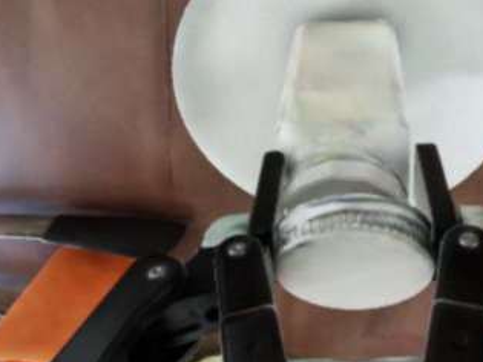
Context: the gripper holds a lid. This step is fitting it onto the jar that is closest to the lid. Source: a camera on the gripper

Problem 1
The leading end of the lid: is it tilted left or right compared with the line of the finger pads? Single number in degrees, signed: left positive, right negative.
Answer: -1
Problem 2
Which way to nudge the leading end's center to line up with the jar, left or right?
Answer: left
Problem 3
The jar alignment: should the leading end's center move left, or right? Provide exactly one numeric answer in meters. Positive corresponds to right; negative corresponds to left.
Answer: -0.0027
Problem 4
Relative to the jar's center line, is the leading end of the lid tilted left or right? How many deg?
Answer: 0°
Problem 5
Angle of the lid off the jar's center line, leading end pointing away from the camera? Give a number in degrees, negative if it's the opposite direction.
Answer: -11
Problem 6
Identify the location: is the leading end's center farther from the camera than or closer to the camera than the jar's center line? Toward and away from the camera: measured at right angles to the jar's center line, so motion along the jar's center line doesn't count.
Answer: closer
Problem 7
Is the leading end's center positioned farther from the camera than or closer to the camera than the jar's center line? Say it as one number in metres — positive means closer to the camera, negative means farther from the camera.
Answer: 0.0016
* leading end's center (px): (353, 241)
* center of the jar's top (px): (344, 225)
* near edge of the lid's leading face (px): (354, 191)
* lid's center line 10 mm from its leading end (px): (354, 274)
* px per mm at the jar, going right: 3.5
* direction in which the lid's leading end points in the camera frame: [0.02, -0.71, 0.71]
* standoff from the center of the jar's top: 0.0073 m
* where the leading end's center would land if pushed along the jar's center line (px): (353, 221)
